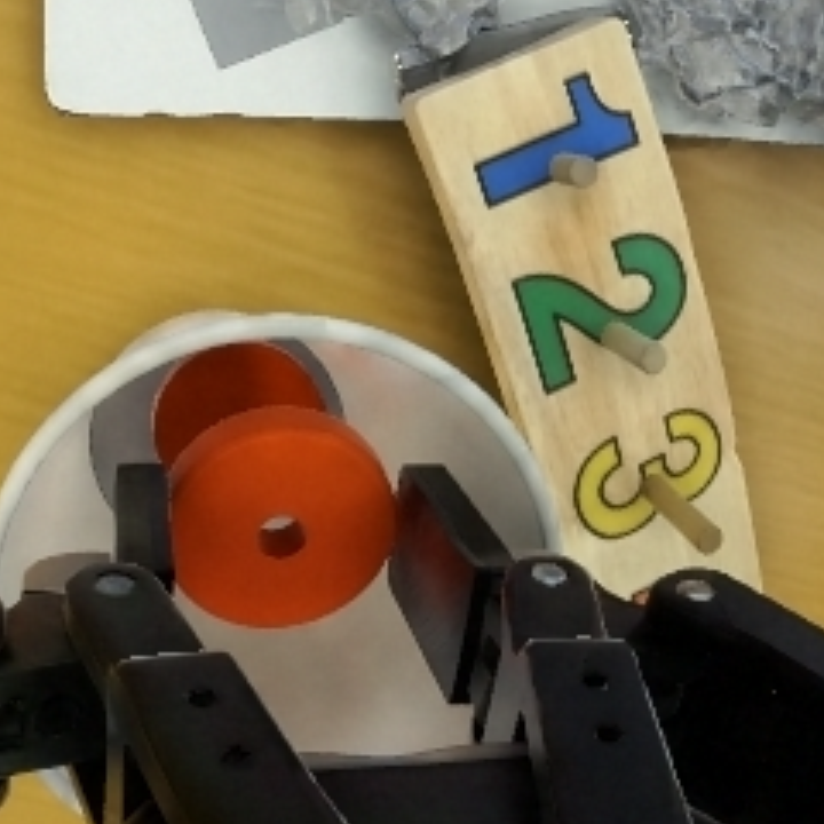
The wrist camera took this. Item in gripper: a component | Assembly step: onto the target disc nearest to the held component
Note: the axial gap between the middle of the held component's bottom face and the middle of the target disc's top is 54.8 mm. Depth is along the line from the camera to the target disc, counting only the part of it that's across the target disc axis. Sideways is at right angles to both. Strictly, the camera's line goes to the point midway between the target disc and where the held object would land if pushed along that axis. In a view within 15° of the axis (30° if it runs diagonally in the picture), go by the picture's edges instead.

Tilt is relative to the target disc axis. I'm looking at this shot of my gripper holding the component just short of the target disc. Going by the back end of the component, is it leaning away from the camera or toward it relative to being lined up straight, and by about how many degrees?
Away from the camera, 11°
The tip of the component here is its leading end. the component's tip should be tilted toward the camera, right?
no
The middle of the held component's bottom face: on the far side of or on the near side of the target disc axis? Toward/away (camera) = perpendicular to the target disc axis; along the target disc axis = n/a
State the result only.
Near side
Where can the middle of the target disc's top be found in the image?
(241, 430)
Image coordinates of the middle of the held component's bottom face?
(273, 505)
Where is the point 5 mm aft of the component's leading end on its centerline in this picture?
(277, 521)
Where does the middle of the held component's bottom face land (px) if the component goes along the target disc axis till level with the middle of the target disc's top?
(238, 421)
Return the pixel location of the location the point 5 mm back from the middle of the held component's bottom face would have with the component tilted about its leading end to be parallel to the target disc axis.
(278, 515)
